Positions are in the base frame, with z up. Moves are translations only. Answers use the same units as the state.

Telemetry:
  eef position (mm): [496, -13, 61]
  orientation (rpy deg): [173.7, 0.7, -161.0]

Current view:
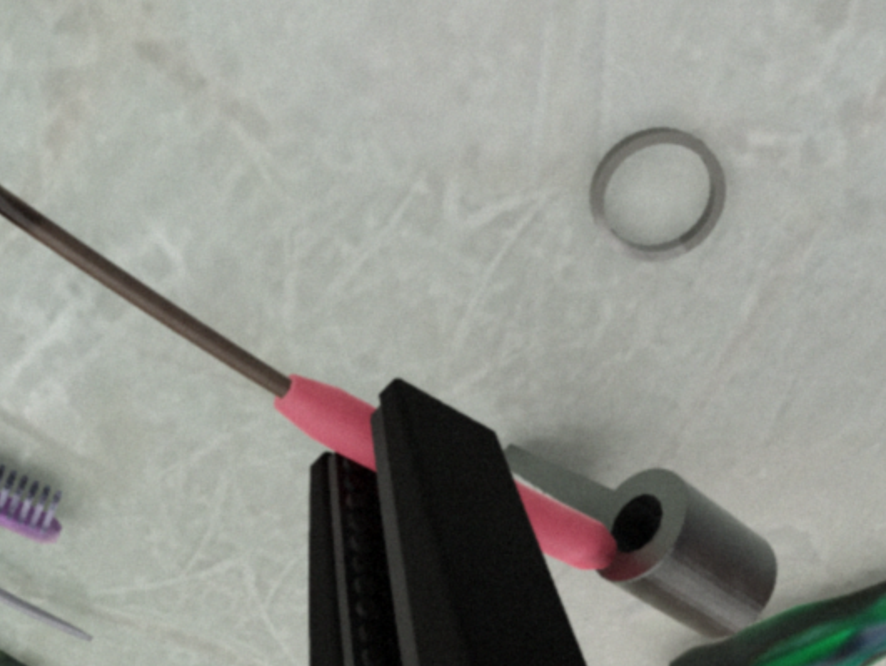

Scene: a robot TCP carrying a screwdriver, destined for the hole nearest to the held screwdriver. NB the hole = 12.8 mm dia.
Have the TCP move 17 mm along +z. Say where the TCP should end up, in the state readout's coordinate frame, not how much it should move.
[496, -13, 78]
